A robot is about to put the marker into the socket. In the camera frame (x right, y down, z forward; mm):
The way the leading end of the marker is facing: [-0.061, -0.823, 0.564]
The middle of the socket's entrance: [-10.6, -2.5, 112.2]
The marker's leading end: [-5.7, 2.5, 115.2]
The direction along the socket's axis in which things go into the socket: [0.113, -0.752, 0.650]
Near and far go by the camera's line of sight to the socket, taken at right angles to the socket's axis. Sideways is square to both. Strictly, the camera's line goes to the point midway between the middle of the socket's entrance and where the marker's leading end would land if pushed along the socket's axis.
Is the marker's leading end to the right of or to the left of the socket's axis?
right
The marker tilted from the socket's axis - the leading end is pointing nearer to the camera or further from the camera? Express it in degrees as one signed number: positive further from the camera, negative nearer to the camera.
-4.5
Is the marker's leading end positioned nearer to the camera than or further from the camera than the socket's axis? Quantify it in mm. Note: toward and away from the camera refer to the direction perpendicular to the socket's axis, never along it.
4.5 mm further
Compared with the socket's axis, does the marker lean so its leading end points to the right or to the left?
left
